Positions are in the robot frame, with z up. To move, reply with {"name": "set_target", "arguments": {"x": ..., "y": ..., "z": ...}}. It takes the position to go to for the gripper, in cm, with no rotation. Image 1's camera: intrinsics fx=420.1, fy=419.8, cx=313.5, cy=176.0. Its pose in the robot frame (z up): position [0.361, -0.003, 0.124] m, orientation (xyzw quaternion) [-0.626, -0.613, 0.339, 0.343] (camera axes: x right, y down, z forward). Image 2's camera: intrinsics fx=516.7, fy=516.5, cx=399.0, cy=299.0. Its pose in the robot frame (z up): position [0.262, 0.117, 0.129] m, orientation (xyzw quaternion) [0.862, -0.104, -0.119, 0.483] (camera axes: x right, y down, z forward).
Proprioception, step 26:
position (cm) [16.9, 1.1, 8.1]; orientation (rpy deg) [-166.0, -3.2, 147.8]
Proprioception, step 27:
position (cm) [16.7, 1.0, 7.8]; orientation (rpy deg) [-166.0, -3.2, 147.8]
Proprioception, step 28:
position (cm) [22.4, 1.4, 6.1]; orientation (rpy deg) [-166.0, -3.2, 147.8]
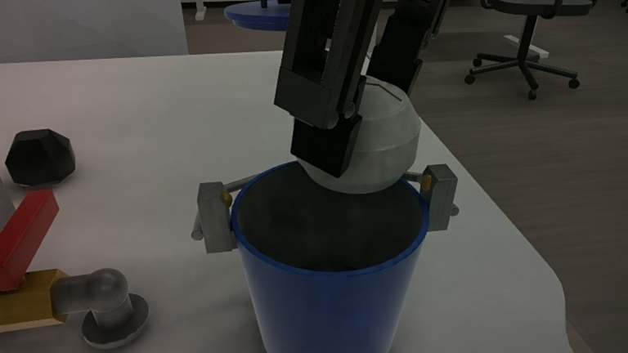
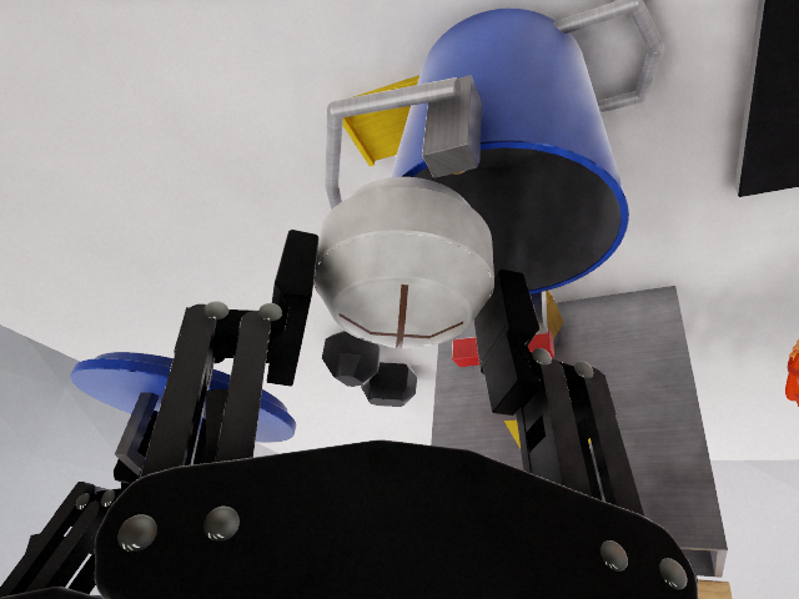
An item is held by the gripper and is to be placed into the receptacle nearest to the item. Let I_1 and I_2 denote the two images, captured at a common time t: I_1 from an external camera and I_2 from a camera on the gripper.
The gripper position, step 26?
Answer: [16.9, 1.1, 8.1]

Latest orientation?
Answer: [-166.0, -3.2, 147.8]

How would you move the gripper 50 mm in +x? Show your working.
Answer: Now at [22.4, 1.4, 6.1]
Move by [5.0, 0.0, 0.0]
x: 22.4 + 5.0 = 27.4
y: 1.4 + 0.0 = 1.4
z: 6.1 + 0.0 = 6.1
So: {"name": "set_target", "arguments": {"x": 27.4, "y": 1.4, "z": 6.1}}
